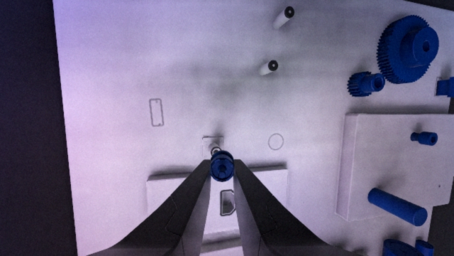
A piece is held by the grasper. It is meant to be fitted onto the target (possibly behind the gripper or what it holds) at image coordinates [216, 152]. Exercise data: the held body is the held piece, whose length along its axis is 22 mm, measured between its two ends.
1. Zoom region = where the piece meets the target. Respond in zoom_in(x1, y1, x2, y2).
zoom_in(170, 100, 270, 200)
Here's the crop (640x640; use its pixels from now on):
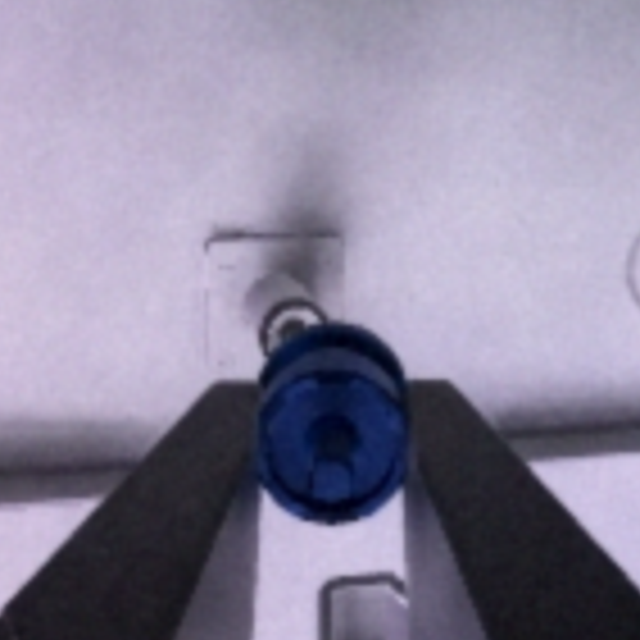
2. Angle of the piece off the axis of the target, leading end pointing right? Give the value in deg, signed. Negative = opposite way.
12
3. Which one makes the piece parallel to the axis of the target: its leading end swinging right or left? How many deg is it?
left, 12 deg
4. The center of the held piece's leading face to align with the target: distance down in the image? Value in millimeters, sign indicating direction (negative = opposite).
-0.5
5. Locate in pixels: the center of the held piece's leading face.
(332, 394)
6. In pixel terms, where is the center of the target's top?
(296, 337)
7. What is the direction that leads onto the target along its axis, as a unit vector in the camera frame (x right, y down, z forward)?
[-0.24, -0.12, 0.96]
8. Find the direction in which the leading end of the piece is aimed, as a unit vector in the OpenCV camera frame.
[-0.03, -0.11, 0.99]
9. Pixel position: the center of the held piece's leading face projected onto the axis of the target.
(333, 389)
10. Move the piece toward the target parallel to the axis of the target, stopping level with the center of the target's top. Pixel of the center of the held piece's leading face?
(295, 341)
